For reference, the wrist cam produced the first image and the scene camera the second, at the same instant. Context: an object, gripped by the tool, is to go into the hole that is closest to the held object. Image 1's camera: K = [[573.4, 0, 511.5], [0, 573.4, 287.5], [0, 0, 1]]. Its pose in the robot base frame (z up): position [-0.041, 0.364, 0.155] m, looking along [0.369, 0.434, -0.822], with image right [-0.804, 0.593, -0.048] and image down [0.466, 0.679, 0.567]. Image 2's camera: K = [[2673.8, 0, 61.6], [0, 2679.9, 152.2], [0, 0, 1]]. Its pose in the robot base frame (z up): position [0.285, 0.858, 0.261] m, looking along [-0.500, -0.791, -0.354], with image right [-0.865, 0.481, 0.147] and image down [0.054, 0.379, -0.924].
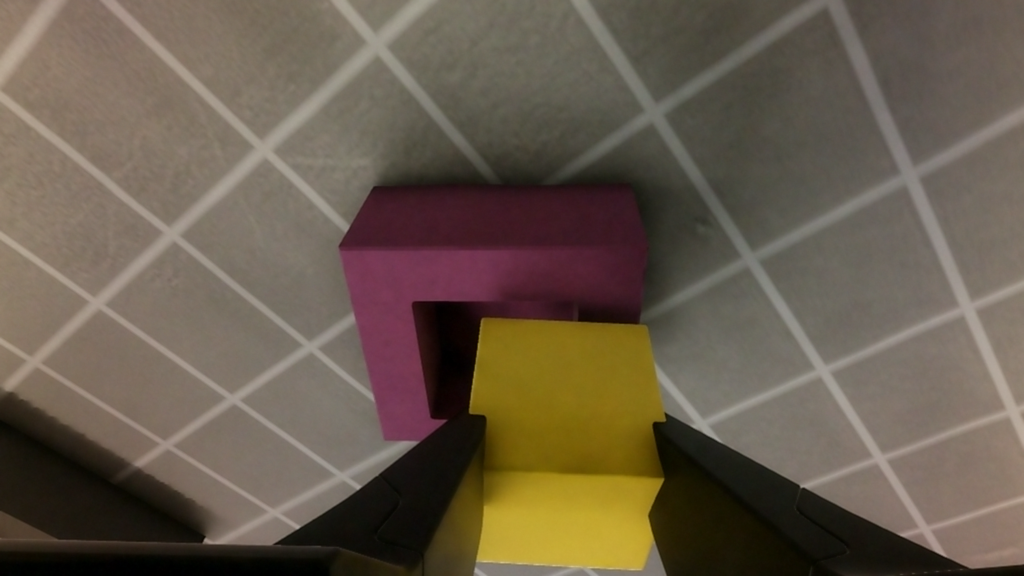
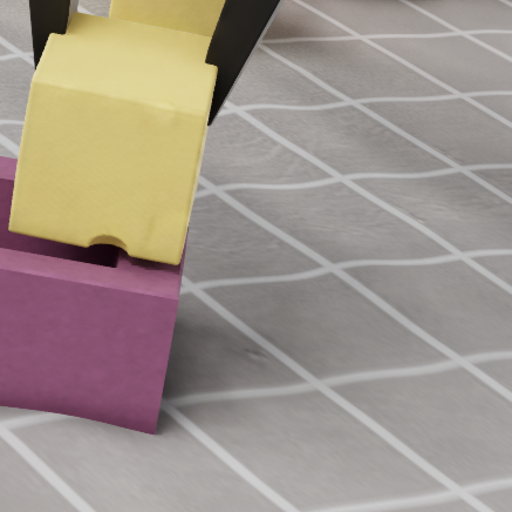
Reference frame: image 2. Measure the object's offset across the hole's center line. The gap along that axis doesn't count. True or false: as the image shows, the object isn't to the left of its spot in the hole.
True
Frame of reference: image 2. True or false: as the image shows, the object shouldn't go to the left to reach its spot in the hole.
False
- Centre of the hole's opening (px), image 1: (499, 365)
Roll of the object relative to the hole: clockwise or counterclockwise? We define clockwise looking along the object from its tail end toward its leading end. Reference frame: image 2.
Clockwise
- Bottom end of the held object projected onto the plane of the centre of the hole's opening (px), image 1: (559, 364)
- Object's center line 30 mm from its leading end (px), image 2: (127, 77)
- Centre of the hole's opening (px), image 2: (35, 218)
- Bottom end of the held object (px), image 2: (105, 211)
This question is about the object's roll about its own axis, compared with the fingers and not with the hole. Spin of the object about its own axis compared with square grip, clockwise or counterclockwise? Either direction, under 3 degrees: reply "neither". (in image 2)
neither
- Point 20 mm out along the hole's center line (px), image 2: (49, 126)
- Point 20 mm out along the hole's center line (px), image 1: (492, 432)
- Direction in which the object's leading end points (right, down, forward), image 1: [0.05, -0.65, 0.76]
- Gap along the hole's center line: 0.39 cm
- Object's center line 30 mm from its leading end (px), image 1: (562, 500)
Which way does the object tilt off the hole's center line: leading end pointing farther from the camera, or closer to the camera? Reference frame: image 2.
Farther
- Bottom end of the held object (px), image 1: (559, 376)
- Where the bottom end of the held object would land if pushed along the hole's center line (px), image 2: (103, 228)
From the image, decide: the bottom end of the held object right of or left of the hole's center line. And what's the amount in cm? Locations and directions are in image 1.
Right, 1.38 cm
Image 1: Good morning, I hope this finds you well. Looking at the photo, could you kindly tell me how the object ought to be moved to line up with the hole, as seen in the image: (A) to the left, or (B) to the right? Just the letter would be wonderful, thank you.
A
